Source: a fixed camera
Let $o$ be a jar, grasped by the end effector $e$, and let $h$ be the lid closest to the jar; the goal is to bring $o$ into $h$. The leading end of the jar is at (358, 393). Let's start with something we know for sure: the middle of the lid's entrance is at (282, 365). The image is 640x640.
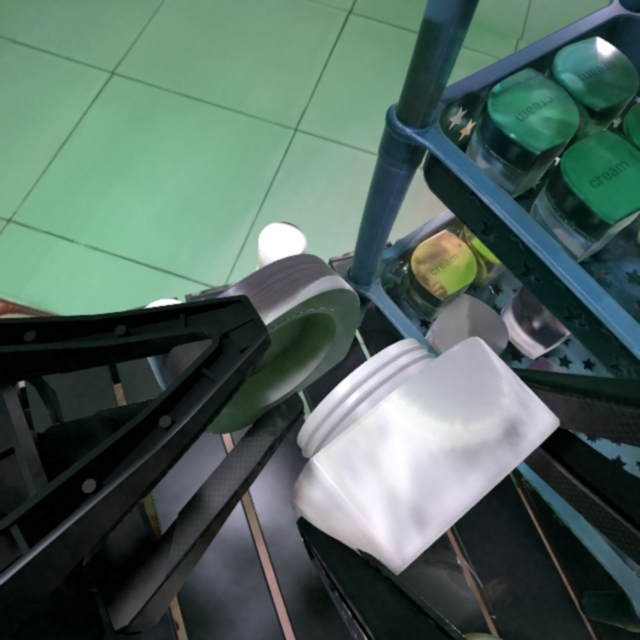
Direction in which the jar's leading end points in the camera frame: [-0.62, -0.69, 0.36]
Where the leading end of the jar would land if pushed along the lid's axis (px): (293, 319)
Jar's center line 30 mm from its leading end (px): (452, 500)
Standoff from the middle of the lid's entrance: 25.0 mm
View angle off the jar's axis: 77°
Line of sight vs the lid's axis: 66°
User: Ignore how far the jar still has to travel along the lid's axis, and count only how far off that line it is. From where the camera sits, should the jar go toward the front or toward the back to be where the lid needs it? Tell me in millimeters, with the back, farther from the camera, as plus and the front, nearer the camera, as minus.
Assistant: +16.5 mm
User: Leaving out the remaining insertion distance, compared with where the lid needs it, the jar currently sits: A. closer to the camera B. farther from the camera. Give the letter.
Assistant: A
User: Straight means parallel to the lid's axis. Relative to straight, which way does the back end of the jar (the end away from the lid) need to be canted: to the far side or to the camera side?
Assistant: Camera side
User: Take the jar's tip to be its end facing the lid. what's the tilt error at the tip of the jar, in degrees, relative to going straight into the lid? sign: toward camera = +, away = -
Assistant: +3°
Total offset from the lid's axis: 19.2 mm
